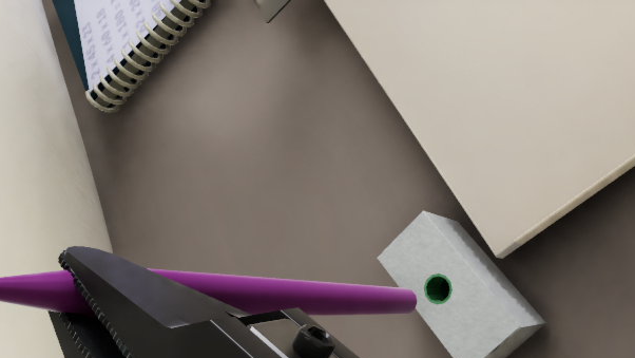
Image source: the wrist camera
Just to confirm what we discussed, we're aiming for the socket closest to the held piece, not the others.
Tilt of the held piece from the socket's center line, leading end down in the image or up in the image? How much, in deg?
1° down
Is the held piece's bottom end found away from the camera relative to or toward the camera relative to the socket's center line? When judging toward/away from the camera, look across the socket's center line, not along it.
toward
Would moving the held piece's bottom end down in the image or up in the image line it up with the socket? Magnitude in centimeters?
0.43 cm up
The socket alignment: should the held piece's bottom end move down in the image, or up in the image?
up
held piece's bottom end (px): x=405, y=301
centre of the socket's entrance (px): x=437, y=289
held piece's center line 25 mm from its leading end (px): x=366, y=300
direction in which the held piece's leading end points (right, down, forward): [0.48, 0.13, 0.87]
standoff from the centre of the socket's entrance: 3.04 cm
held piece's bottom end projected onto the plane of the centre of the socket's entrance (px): x=442, y=300
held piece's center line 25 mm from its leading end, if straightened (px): x=366, y=301
